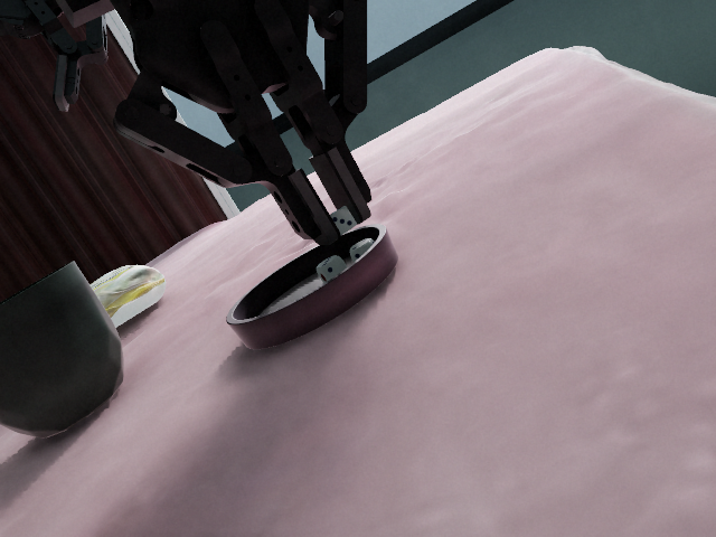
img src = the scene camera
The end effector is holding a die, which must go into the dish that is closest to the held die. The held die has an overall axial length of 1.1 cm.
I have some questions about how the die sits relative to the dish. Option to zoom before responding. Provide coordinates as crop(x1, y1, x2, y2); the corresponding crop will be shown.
crop(160, 60, 530, 430)
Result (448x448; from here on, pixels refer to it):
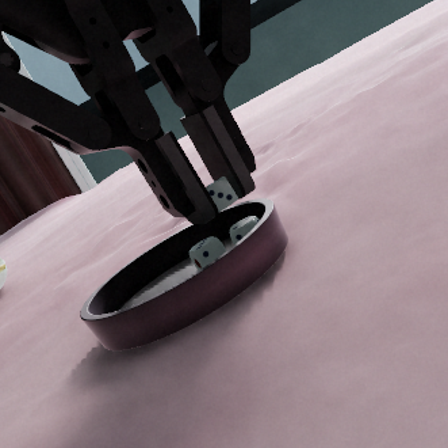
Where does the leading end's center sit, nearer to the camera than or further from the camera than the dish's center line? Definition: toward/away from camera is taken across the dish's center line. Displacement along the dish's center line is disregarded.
Further
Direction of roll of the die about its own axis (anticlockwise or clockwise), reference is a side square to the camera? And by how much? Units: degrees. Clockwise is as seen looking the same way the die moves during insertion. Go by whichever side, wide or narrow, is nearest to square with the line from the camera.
0°
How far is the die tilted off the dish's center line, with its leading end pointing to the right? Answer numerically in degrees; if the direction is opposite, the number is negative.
3
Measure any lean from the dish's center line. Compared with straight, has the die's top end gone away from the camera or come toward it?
Away
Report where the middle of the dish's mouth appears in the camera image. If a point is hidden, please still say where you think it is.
x=175, y=255
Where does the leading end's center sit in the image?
x=227, y=206
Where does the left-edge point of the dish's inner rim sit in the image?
x=87, y=307
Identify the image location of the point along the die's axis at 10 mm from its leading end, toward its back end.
x=213, y=184
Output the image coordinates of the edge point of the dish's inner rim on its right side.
x=263, y=204
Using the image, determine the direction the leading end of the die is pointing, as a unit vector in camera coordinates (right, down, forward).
[0.54, 0.83, 0.13]
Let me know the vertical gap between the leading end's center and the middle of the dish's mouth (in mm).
4 mm
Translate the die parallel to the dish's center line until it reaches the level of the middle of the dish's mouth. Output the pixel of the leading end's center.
x=231, y=213
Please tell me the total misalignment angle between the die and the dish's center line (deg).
7°
